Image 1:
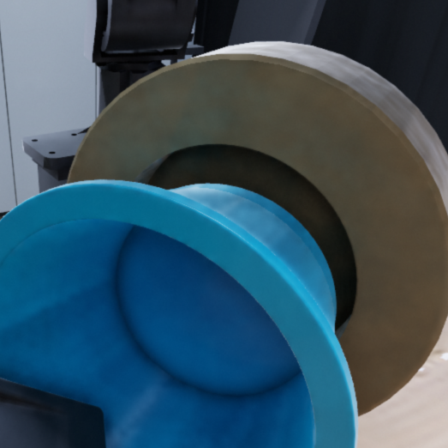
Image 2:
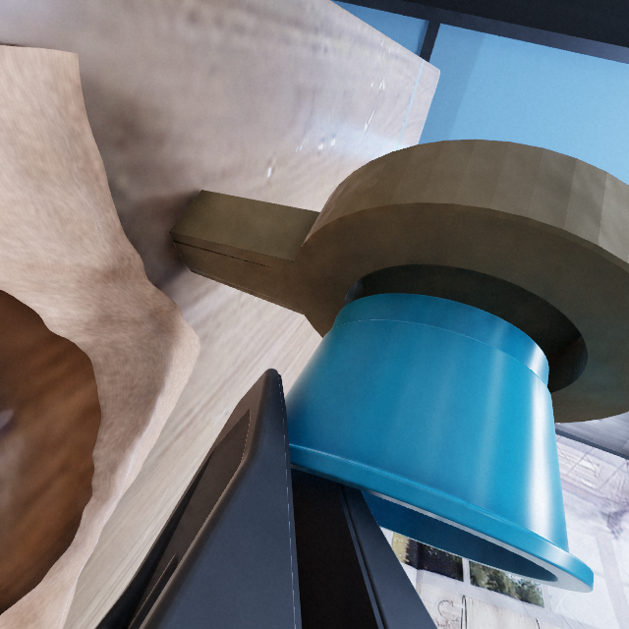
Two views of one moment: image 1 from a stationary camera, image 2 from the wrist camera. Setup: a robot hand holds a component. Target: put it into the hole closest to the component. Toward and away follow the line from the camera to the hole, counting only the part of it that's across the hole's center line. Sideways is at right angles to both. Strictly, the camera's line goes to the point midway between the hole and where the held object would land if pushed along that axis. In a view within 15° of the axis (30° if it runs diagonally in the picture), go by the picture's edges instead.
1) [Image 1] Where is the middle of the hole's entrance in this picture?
(217, 276)

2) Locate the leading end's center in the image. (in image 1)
(212, 299)

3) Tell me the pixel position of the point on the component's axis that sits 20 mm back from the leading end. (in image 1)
(176, 339)

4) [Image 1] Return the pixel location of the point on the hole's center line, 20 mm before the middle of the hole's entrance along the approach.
(179, 316)

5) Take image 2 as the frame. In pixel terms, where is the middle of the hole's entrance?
(451, 341)

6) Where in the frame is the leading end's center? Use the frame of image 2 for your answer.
(432, 352)

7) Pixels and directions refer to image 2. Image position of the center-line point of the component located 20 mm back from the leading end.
(413, 423)

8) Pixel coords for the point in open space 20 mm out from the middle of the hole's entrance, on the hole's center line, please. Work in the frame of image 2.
(430, 409)

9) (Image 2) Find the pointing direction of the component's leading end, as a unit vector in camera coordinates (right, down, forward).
[0.35, -0.83, 0.43]

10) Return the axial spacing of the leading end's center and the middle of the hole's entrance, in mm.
4.5 mm

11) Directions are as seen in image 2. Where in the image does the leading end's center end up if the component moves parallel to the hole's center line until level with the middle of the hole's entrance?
(436, 338)

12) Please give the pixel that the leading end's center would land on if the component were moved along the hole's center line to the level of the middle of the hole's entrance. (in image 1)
(220, 291)

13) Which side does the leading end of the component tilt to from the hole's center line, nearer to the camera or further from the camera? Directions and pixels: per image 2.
nearer

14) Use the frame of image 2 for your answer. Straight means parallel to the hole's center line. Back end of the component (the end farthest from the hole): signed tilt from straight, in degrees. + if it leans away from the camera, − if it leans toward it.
2°

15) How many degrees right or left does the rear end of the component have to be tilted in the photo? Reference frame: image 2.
3° left.

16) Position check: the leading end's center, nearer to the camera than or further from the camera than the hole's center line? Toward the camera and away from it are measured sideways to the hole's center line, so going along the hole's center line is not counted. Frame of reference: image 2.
further

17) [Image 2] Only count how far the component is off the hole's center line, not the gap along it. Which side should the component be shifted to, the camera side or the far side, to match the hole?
The camera side, 0.9 mm.
